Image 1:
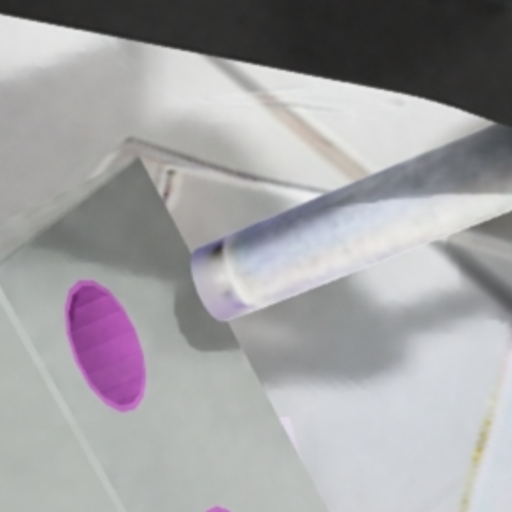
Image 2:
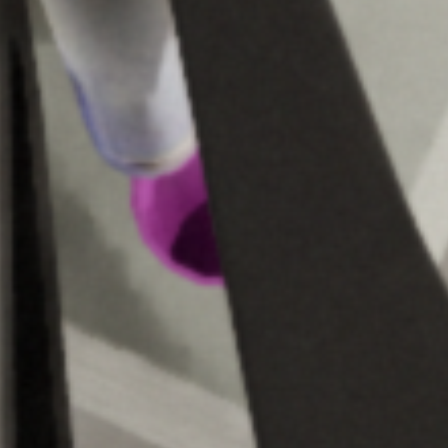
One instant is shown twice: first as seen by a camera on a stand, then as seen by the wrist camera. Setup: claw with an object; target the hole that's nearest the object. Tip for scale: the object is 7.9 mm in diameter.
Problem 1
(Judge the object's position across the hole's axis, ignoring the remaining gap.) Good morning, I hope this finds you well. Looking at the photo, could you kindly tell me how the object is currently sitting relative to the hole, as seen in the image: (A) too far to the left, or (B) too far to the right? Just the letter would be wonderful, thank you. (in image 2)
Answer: A
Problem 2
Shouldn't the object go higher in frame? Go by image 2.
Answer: No
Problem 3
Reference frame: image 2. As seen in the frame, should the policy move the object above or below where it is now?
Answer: Below
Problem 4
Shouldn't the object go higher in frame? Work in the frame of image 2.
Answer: No
